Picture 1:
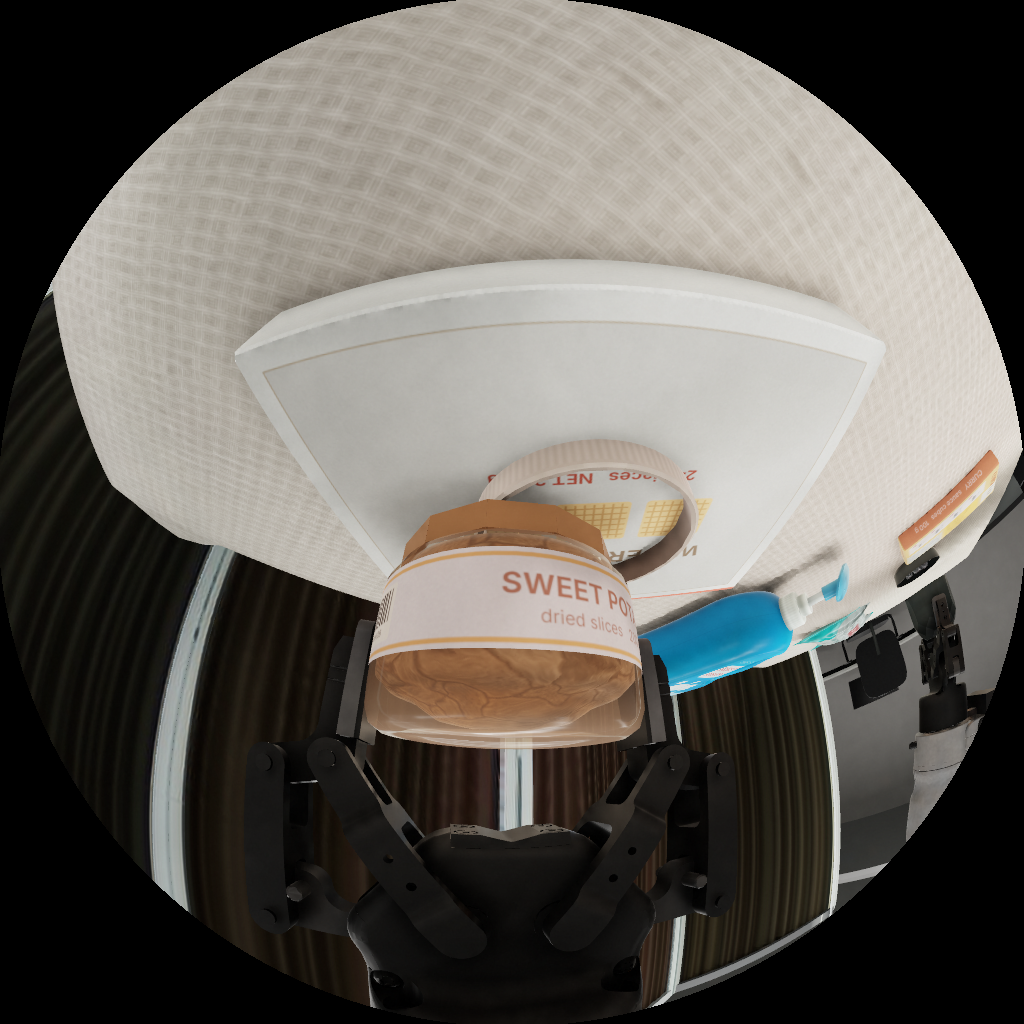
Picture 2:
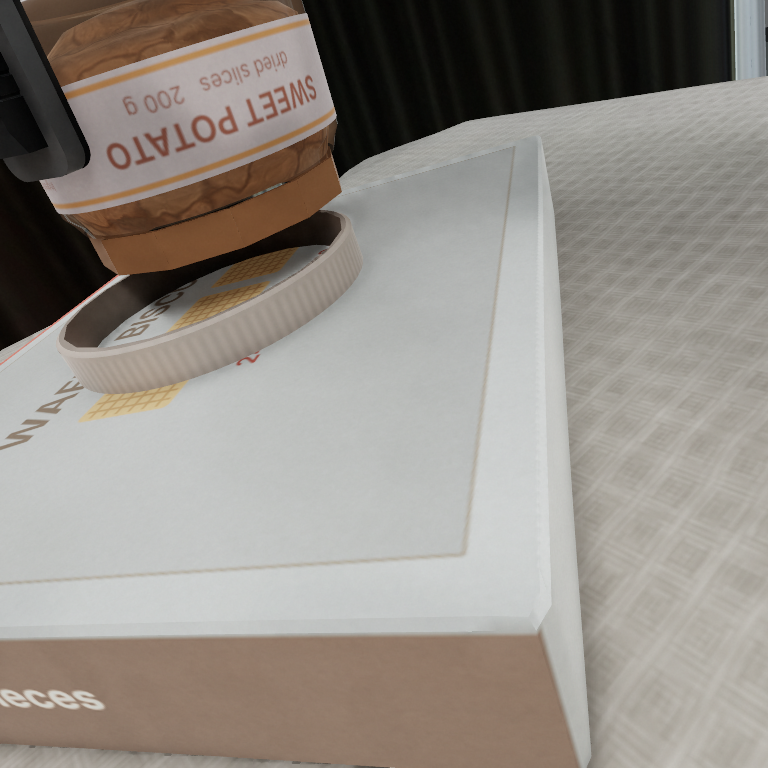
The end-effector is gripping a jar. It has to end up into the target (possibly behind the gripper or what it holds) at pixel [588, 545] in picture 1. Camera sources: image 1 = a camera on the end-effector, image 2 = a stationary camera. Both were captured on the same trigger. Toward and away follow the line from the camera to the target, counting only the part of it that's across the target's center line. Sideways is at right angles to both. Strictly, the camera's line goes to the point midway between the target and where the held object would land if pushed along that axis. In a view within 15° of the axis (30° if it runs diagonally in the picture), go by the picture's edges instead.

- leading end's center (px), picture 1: (507, 568)
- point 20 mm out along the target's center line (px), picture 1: (595, 595)
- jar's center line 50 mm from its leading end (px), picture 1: (504, 704)
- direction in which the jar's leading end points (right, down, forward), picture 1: [0.01, -0.76, 0.65]
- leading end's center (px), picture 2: (225, 220)
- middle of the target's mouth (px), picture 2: (205, 270)
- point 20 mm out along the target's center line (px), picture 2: (169, 198)
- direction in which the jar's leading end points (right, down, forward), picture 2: [0.26, 0.82, 0.51]
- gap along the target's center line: 4.9 mm
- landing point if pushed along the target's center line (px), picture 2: (232, 235)
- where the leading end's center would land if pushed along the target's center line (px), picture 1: (507, 556)
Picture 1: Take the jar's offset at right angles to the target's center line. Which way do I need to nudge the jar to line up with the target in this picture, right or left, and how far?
Right, 30.3 mm
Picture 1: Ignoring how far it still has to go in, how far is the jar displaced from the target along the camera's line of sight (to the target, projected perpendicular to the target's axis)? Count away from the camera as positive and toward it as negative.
+4.9 mm
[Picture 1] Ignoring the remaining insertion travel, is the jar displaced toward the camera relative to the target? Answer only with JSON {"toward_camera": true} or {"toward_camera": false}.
{"toward_camera": false}
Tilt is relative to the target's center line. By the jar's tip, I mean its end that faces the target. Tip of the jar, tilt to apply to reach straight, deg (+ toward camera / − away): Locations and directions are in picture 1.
2°
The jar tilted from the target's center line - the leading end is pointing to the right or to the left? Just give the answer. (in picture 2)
left
